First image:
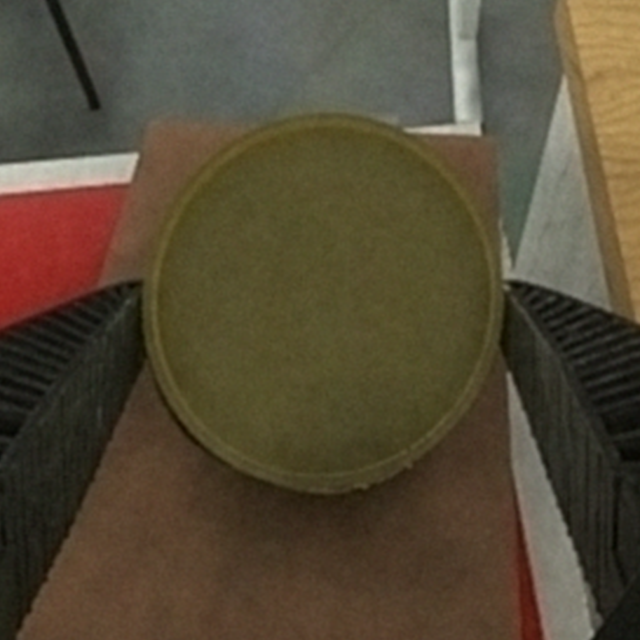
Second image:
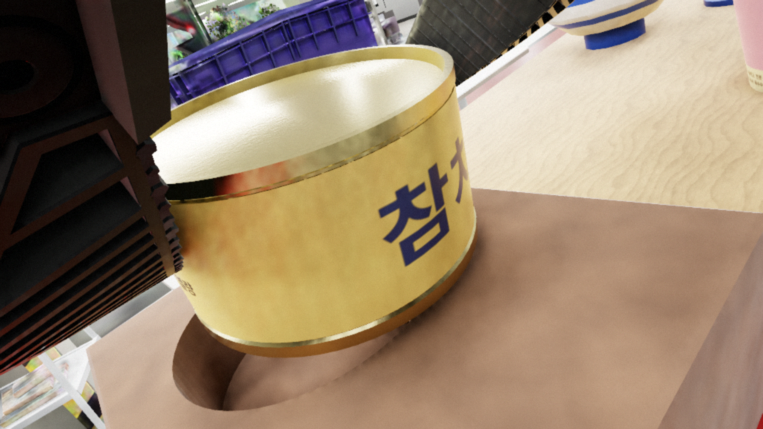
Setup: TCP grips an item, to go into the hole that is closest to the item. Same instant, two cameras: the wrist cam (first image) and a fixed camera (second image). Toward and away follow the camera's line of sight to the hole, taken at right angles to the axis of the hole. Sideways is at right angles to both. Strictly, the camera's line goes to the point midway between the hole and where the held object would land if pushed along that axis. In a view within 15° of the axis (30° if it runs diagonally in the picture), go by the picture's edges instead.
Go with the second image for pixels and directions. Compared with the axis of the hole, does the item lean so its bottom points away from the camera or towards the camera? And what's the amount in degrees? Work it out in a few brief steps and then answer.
If it were straight, the item would be seen about 65° from end-on
It's seen about 58° from end-on
Its tail end leans 65 - 58 = 7° towards the camera, so its bottom points away from the camera
So: 7° away
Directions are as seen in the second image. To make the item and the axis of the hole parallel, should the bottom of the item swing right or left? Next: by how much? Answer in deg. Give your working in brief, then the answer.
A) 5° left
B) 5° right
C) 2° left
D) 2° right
Bottom at (335, 243)
30 mm back along its center line: (297, 139)
If it were straight, that would be at (283, 140)
The difference has a component of 12.2 px right
At about 4.3 px/mm, that's 12.2 / 4.3 = 2.8 mm
Its tail end leans asin(2.8 / 30) = 5° that way, so its bottom points left
So: B
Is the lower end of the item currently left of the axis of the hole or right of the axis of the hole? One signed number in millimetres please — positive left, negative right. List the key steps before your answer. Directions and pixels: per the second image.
Bottom at (335, 243), hole at (307, 286)
Gap along the axis ≈ 7.6 mm
Pushed straight in, it lands at (346, 265)
Its miss has a component of 44.2 px right
Scale that way ≈ 3.77 px/mm
Offset = 44.2 / 3.77 = 11.7 mm
So: -11.7
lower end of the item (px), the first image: (330, 317)
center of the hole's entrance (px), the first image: (292, 309)
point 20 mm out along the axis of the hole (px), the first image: (284, 277)
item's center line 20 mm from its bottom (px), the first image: (327, 298)
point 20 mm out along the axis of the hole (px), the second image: (272, 225)
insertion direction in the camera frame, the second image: [0.36, 0.84, 0.41]
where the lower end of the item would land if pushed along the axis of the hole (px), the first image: (332, 328)
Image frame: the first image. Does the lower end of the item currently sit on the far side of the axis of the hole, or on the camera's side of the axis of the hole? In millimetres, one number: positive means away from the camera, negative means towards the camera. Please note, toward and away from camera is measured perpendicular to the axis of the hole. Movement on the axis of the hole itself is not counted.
-7.4
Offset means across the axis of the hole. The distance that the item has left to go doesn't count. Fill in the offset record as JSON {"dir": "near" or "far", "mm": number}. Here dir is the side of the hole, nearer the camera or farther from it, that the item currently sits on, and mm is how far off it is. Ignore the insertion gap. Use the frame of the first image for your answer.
{"dir": "near", "mm": 7.4}
